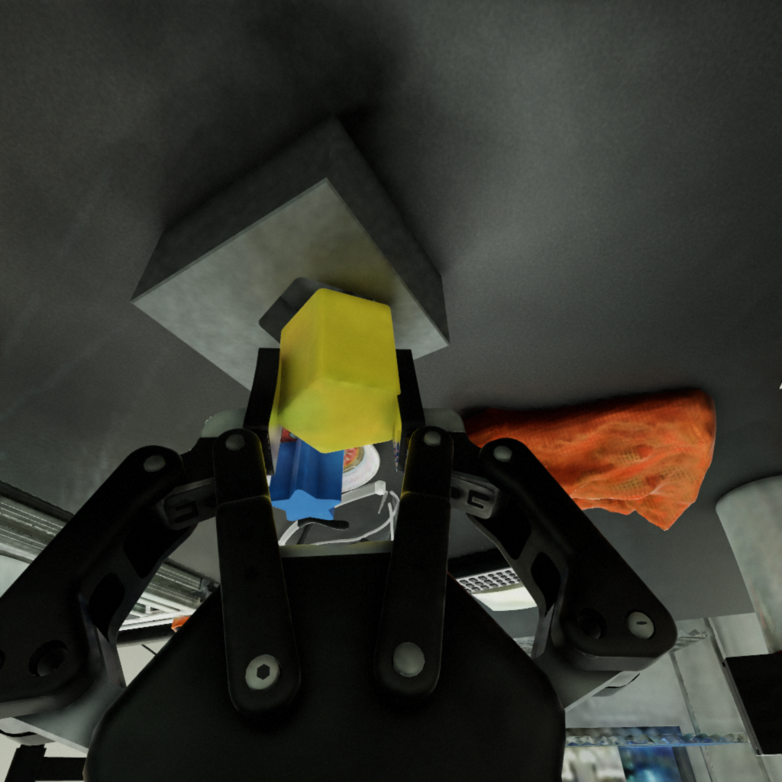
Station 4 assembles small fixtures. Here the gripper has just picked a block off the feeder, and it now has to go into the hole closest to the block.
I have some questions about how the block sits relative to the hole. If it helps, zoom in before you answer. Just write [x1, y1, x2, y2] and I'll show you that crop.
[190, 170, 490, 470]
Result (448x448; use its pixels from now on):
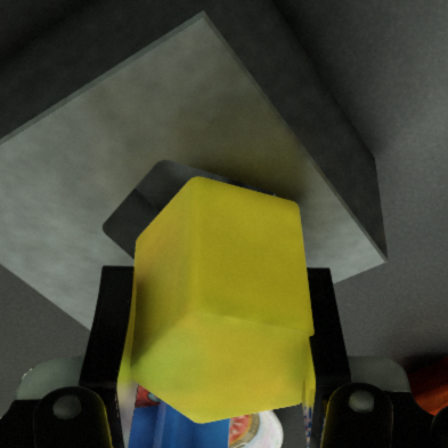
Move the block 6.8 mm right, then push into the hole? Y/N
No. That move goes the wrong way. Swing the block's back end 3.5° left, pivoting on its leading end. Move the block 6.8 mm left. Then guide it straight in.
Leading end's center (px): (224, 241)
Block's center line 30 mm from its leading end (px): (226, 337)
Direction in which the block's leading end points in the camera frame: [-0.08, -0.77, 0.63]
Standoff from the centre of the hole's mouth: 2.2 mm
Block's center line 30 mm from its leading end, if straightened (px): (217, 338)
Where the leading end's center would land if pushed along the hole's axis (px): (224, 234)
